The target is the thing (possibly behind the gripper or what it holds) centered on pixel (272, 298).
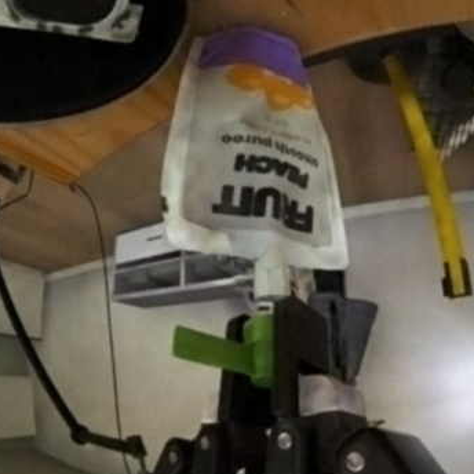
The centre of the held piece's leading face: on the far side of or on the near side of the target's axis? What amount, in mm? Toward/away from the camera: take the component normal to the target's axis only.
Can't tell exactly from this view: somewhere between 0 mm and 11 mm to the far side. A closer look or another angle would help.

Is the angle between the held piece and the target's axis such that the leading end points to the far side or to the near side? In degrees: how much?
Far side, 23°
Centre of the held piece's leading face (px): (269, 326)
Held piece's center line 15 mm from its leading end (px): (271, 367)
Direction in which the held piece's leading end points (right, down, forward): [-0.06, -0.78, 0.62]
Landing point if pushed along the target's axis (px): (267, 300)
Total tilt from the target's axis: 23°
